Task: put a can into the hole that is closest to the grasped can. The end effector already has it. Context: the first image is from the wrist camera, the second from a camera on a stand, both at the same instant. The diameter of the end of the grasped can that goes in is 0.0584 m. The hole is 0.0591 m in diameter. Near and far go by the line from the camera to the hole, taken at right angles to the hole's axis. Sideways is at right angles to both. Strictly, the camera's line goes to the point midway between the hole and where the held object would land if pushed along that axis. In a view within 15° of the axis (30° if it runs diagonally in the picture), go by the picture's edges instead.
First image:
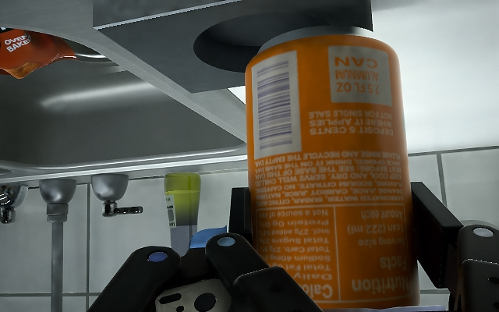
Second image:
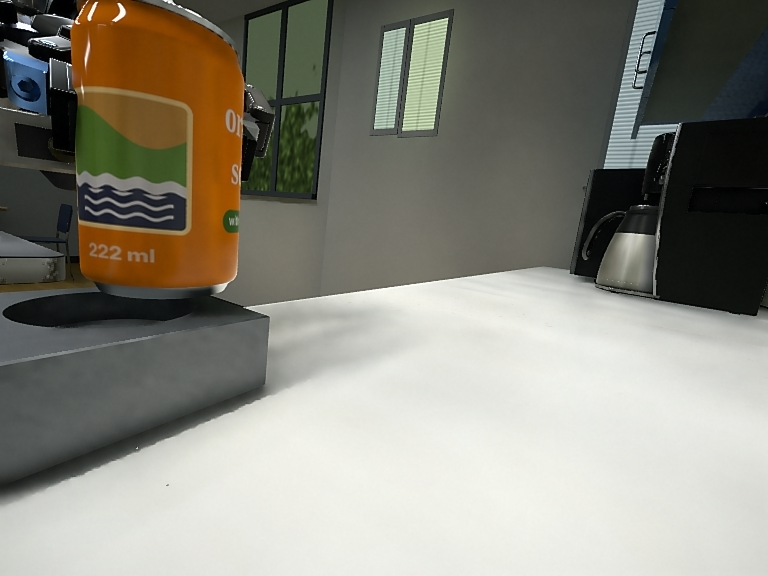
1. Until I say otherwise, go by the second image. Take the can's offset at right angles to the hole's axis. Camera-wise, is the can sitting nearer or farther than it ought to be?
farther
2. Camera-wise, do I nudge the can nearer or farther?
nearer
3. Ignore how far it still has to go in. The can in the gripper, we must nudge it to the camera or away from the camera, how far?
To the camera, 10.1 mm.
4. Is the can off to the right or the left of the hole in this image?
The right
